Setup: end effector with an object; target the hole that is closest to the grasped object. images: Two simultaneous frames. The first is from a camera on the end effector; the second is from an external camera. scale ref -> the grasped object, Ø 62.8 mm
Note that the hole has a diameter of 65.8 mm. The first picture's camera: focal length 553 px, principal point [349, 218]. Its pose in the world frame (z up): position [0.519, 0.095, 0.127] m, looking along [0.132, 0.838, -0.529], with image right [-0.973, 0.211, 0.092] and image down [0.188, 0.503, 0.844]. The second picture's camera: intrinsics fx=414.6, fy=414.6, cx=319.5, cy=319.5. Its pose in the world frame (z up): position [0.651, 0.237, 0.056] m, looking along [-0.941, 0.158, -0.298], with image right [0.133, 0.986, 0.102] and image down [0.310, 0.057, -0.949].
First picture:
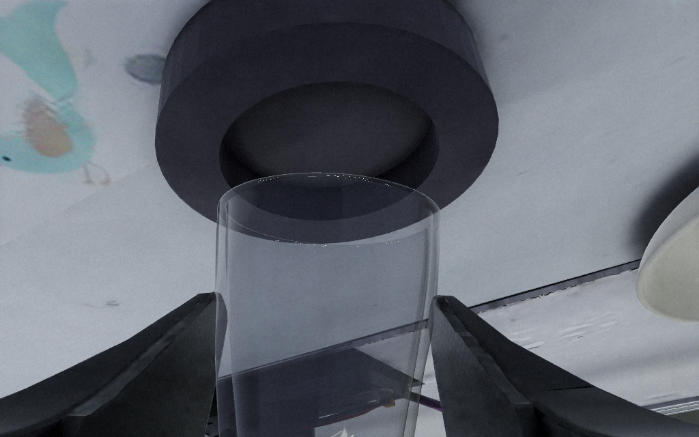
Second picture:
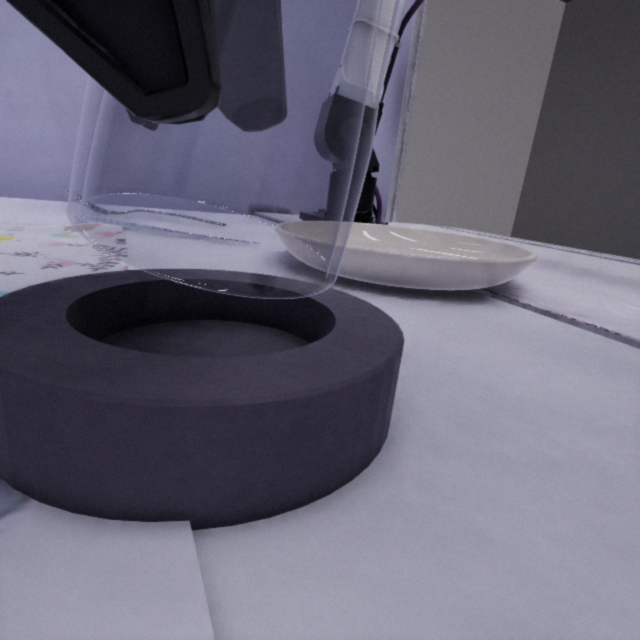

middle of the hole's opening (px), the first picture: [330, 162]
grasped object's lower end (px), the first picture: [330, 215]
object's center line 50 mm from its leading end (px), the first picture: [322, 399]
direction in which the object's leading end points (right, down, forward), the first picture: [0.03, -0.95, 0.32]
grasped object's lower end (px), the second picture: [215, 238]
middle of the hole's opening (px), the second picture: [211, 307]
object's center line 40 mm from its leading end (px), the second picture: [256, 57]
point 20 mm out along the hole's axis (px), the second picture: [213, 230]
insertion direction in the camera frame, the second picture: [-0.10, 0.95, 0.30]
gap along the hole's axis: 18.2 mm
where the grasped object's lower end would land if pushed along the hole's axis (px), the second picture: [213, 309]
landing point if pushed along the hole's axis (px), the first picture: [325, 164]
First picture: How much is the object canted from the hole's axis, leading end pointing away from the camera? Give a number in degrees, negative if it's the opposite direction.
-13
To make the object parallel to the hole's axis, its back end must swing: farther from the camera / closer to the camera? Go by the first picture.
closer
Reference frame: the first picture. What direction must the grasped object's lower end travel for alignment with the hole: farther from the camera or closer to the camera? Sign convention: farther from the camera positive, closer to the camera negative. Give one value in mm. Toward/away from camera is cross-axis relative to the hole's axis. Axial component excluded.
-0.9
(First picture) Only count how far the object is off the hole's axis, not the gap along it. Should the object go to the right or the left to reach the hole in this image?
The right
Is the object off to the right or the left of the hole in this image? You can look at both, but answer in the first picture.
The left
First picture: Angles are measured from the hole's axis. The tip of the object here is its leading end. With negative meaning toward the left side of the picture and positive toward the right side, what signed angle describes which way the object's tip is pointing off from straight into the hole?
+7°
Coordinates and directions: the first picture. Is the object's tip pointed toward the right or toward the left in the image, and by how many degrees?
Toward the right, 7°
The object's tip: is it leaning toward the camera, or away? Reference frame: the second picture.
away
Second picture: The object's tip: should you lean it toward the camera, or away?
toward
